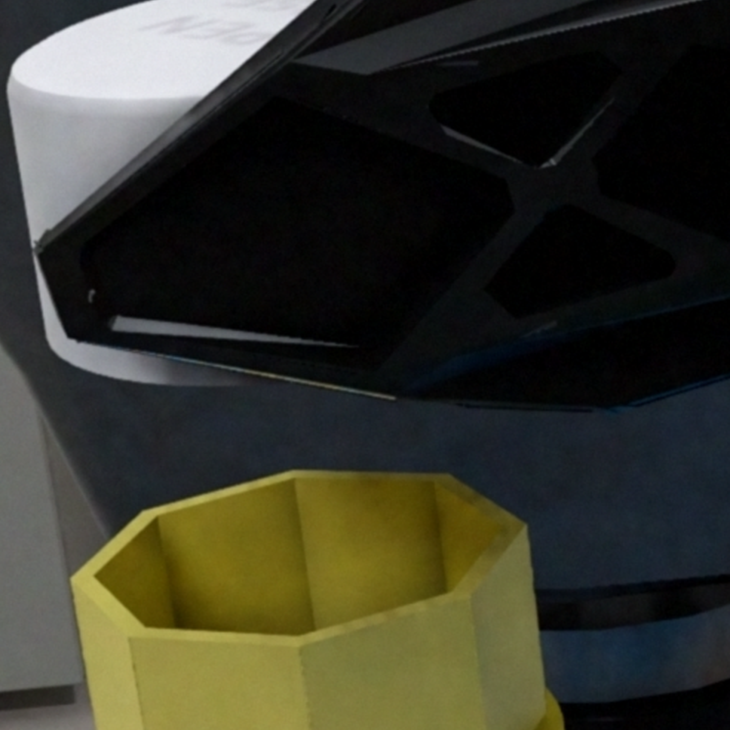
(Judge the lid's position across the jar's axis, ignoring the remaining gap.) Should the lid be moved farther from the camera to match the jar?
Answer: Yes
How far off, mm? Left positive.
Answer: -3.6 mm
